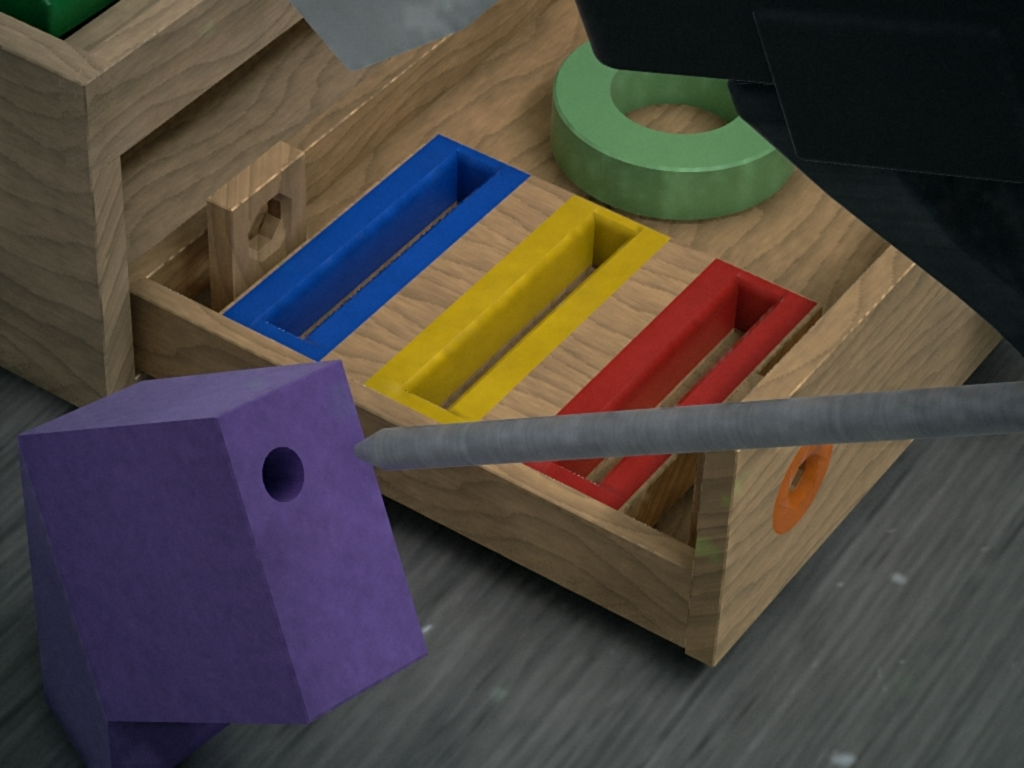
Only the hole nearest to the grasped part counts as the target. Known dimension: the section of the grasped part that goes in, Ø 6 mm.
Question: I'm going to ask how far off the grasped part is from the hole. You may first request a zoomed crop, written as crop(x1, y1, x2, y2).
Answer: crop(180, 260, 550, 630)
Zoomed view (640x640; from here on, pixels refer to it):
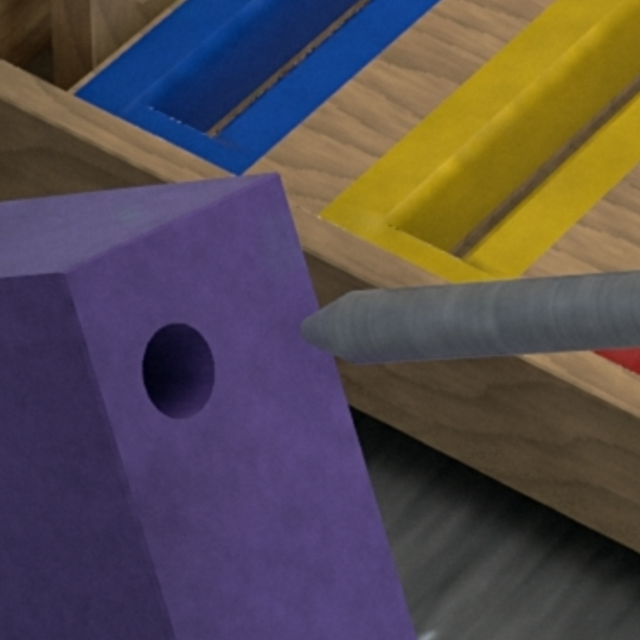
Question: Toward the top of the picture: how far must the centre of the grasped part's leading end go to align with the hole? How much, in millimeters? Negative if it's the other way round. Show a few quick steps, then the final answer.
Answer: Leading end at [307, 331], hole at [178, 371]
Gap along the axis ≈ 18.8 mm
Pushed straight in, it lands at [156, 342]
Its miss has a component of 30.1 px toward the top of the picture
Scale that way ≈ 11.77 px/mm
Offset = 30.1 / 11.77 = 2.6 mm
Answer: -2.6
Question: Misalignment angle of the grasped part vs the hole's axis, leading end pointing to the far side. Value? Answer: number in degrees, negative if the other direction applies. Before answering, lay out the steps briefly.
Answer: If it were straight, the grasped part would be seen about 43° from end-on
It's seen about 43° from end-on
Its rear end leans 43 - 43 = 0°
Answer: 0
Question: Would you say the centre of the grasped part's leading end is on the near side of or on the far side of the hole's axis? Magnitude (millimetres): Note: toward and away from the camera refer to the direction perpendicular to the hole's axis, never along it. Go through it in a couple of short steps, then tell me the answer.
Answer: Leading end at [307, 331], hole at [178, 371]
Gap along the axis ≈ 18.8 mm
Pushed straight in, it lands at [156, 342]
Its miss has a component of 19.8 px to the near side
Scale that way ≈ 8.87 px/mm
Offset = 19.8 / 8.87 = 2.2 mm
Answer: Near side, 2.2 mm
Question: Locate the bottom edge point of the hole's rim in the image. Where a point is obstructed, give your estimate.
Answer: [182, 419]
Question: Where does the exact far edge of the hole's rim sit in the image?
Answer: [215, 368]
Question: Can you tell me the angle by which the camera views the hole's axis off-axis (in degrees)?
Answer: 41 degrees
